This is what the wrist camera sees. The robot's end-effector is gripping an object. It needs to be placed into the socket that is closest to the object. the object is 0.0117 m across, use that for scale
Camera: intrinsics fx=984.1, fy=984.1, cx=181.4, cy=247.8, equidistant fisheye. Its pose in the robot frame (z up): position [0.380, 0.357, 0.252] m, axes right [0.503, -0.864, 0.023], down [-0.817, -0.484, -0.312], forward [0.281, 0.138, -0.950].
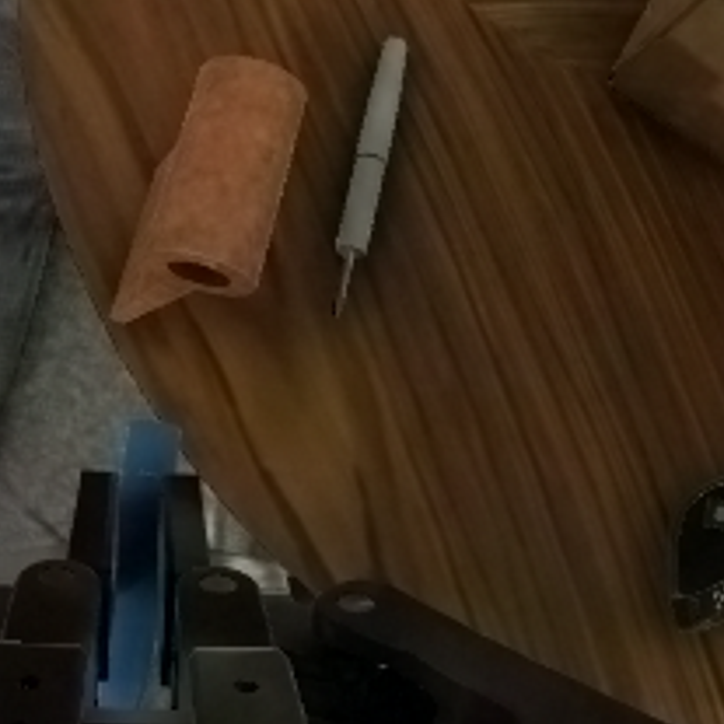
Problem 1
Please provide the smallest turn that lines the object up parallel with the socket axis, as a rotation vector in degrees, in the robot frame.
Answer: [1, -4, -9]
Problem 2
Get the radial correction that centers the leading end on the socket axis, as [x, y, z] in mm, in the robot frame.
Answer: [0.0, -0.1, 0.0]
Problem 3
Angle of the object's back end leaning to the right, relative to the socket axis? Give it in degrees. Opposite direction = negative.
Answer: 9
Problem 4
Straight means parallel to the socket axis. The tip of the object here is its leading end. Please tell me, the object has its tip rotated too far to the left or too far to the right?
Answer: Too far to the left.
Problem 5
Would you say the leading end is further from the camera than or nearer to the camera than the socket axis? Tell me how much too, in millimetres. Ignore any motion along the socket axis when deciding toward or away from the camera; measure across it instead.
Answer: Can't tell exactly from this view: probably between 8.0 mm nearer and 3.0 mm further. I'd look again from closer, or from another side.
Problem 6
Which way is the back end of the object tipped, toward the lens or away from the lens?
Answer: Toward the lens
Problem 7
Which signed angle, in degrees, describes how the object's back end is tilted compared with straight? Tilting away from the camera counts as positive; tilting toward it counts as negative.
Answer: -5°
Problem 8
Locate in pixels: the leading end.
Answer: (154, 426)
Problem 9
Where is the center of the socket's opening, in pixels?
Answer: (199, 274)
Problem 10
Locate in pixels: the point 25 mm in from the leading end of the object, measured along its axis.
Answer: (138, 554)
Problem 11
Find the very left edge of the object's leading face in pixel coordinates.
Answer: (127, 422)
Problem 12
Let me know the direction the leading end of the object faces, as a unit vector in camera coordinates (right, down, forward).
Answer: [0.11, -0.92, 0.38]
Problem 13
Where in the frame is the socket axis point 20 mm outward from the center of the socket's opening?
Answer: (171, 368)
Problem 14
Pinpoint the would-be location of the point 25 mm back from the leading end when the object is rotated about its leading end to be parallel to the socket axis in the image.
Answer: (118, 550)
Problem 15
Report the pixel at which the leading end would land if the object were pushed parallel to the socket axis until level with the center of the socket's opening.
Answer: (198, 274)
